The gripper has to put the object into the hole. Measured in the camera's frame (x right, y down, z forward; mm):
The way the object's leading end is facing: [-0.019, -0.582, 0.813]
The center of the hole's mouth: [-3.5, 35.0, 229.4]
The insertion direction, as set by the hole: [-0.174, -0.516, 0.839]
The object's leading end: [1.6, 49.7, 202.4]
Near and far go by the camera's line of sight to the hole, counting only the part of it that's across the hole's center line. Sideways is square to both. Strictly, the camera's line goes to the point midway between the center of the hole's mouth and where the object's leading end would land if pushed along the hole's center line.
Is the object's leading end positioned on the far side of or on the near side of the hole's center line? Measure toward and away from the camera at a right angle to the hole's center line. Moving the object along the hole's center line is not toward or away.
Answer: Near side
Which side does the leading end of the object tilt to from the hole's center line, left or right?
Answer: Right
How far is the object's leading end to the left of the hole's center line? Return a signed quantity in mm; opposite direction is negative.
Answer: 0.0
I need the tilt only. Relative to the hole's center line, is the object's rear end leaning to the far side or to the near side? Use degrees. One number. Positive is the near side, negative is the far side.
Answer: -2
